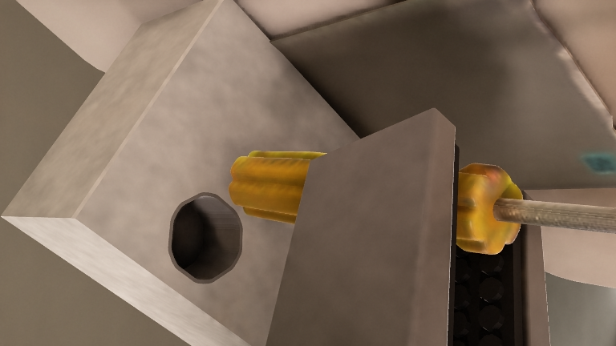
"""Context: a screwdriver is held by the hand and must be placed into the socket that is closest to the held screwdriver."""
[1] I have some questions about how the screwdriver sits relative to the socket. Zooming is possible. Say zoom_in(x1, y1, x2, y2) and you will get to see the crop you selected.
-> zoom_in(90, 0, 400, 310)
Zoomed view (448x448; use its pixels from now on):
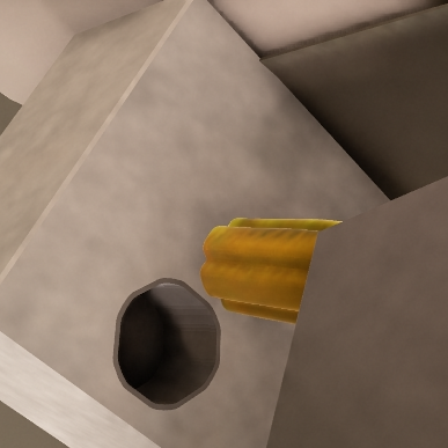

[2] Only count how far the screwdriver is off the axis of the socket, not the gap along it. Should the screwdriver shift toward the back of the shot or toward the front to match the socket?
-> Toward the back

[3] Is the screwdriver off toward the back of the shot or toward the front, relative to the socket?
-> Toward the front

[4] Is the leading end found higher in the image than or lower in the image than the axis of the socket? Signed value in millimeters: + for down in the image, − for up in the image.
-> -11.0

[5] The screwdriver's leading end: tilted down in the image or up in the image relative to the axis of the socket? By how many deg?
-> up, 5°

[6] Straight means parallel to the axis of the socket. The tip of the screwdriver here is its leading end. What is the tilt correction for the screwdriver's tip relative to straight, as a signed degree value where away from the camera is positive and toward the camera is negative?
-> -5°

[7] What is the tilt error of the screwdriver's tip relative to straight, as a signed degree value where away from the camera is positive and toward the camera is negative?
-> +5°
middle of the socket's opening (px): x=169, y=341
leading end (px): x=232, y=262
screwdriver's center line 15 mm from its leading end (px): x=300, y=269
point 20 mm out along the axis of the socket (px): x=255, y=346
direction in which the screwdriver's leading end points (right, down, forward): [-0.61, -0.04, 0.79]

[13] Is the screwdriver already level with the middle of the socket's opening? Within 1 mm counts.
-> no
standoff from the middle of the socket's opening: 19.3 mm
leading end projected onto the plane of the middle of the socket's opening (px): x=151, y=266
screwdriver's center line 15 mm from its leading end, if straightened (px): x=308, y=259
